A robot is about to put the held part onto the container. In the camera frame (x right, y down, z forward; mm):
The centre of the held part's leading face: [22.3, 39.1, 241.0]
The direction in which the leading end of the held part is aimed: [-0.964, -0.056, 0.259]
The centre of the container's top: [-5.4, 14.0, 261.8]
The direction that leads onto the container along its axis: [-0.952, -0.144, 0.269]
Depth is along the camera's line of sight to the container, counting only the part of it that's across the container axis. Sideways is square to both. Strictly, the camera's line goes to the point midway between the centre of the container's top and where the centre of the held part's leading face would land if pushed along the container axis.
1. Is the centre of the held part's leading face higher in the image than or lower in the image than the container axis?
Lower
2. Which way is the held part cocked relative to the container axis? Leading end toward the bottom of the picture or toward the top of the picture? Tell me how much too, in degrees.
5° down
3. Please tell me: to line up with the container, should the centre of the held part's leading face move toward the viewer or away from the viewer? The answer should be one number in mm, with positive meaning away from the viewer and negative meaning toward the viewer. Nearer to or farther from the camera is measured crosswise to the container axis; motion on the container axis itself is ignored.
9.5
